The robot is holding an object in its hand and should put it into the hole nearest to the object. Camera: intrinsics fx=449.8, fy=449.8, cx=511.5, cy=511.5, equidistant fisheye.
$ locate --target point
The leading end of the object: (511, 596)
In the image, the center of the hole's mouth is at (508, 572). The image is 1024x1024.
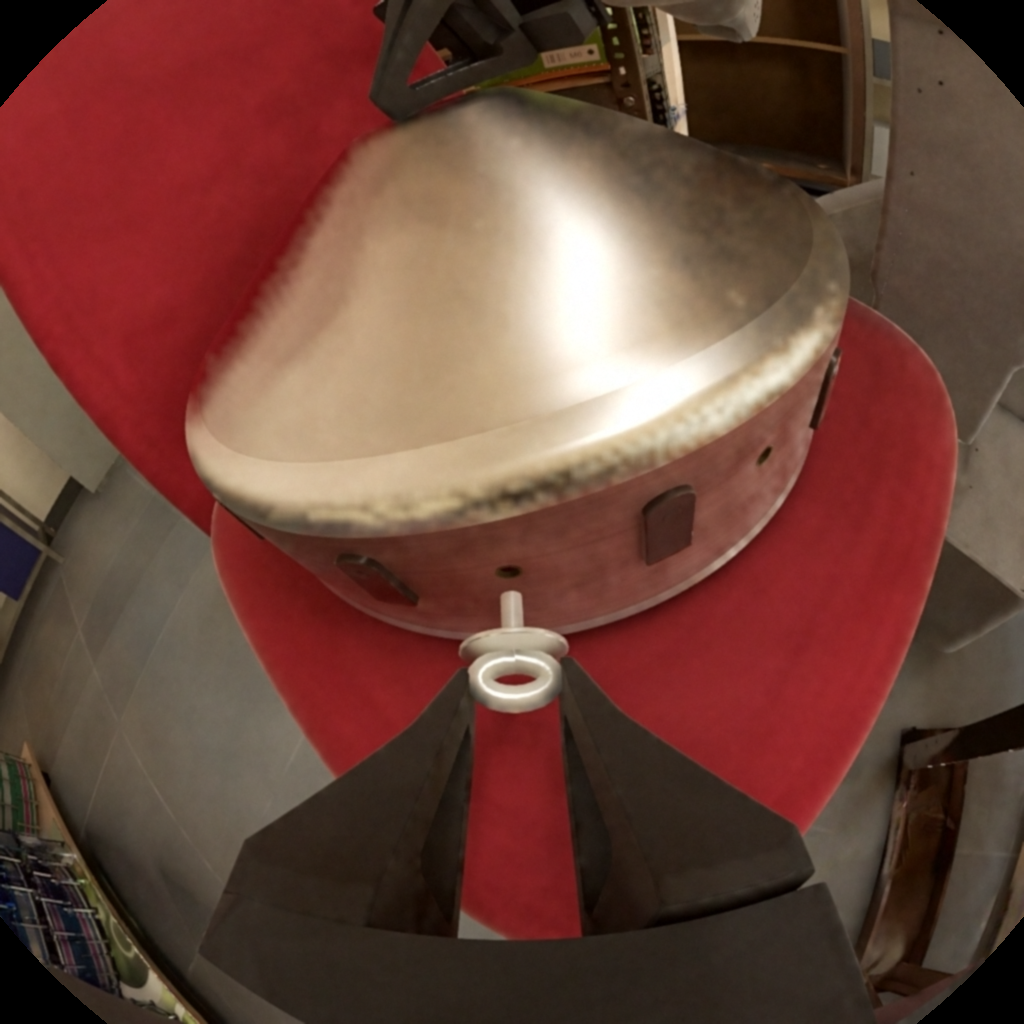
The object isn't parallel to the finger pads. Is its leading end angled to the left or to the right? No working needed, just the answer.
Left
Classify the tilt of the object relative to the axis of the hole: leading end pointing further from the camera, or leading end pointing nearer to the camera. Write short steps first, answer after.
If it were straight, the object would be seen about 67° from end-on
It's seen about 62° from end-on
Its back end leans 67 - 62 = 5° nearer to the camera, so its leading end points further from the camera
=> Further
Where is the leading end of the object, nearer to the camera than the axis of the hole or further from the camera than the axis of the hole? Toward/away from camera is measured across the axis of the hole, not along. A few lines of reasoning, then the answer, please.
Leading end at (511, 596), hole at (508, 572)
Gap along the axis ≈ 8.4 mm
Pushed straight in, it lands at (509, 568)
Its miss has a component of 4.6 px nearer to the camera
Scale that way ≈ 1.59 px/mm
Offset = 4.6 / 1.59 = 2.9 mm
=> Nearer
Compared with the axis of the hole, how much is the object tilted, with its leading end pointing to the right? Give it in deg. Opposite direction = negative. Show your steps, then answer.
Leading end at (511, 596)
30 mm back along its center line: (516, 705)
If it were straight, that would be at (518, 707)
The difference has a component of 1.4 px to the left
At about 4.19 px/mm, that's 1.4 / 4.19 = 0.3 mm
Its back end leans asin(0.3 / 30) = 1° that way, so its leading end points to the right
=> 1
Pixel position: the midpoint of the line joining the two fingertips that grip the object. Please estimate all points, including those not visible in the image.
(516, 680)
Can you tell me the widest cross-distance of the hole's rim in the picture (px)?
22
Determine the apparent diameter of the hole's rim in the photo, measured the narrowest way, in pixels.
10
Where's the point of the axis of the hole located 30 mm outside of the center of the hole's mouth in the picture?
(515, 677)
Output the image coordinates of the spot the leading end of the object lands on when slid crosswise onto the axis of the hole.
(510, 600)
